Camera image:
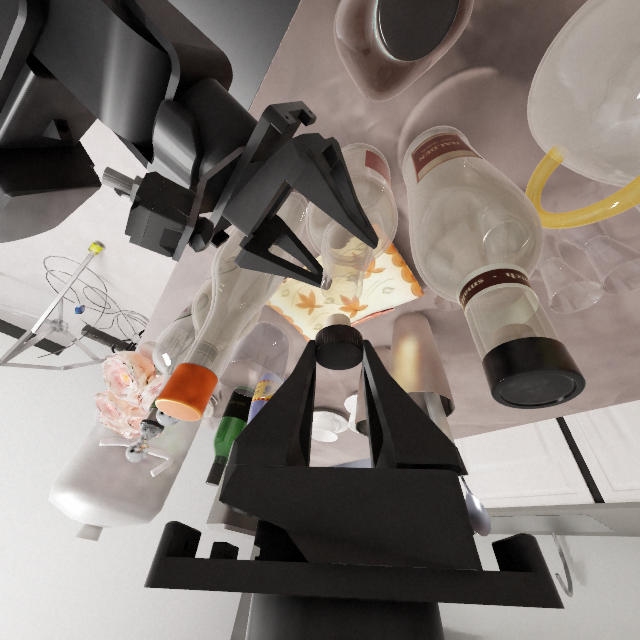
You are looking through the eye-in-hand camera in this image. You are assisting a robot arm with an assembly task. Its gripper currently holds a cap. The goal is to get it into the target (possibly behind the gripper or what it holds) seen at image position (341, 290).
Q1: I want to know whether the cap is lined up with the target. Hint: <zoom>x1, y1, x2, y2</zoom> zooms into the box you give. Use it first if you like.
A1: <zoom>280, 250, 410, 380</zoom>
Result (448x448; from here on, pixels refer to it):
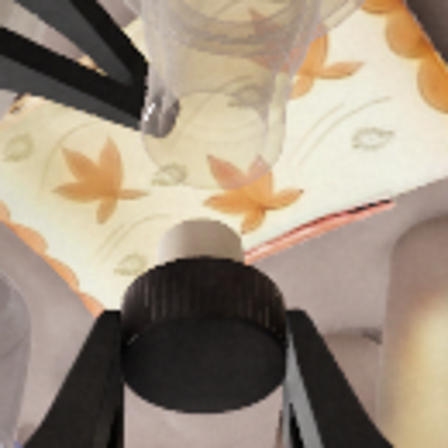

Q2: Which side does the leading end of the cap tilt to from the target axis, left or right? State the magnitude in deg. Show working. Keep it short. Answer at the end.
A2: Leading end at (200, 244)
20 mm back along its center line: (202, 333)
If it were straight, that would be at (188, 331)
The difference has a component of 14.4 px right
At about 6.04 px/mm, that's 14.4 / 6.04 = 2.4 mm
Its rear end leans asin(2.4 / 20) = 7° that way, so its leading end points left
So: 7 degrees left

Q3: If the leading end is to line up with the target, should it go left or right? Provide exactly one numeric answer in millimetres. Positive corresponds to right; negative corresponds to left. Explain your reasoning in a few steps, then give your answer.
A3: Leading end at (200, 244), target at (211, 138)
Gap along the axis ≈ 33.4 mm
Pushed straight in, it lands at (216, 128)
Its miss has a component of 3.9 px right
Scale that way ≈ 4.86 px/mm
Offset = 3.9 / 4.86 = 0.8 mm
So: -0.8

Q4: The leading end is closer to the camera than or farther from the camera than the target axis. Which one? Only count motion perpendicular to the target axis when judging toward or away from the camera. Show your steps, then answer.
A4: Leading end at (200, 244), target at (211, 138)
Gap along the axis ≈ 33.4 mm
Pushed straight in, it lands at (216, 128)
Its miss has a component of 11.3 px closer to the camera
Scale that way ≈ 3.77 px/mm
Offset = 11.3 / 3.77 = 3.0 mm
So: Closer

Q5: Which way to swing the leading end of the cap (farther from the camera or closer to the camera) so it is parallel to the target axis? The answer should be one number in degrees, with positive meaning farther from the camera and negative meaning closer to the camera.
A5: 1

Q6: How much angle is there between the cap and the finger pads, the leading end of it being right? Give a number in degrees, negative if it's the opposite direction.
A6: 0
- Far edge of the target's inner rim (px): (205, 179)
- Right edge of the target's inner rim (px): (266, 146)
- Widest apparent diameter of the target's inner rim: 111 px
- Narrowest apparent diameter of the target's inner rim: 85 px
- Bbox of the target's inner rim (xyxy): [156, 94, 266, 180]
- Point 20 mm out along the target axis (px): (201, 205)
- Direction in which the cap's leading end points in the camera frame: [0.03, -0.73, 0.68]
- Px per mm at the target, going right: 4.8
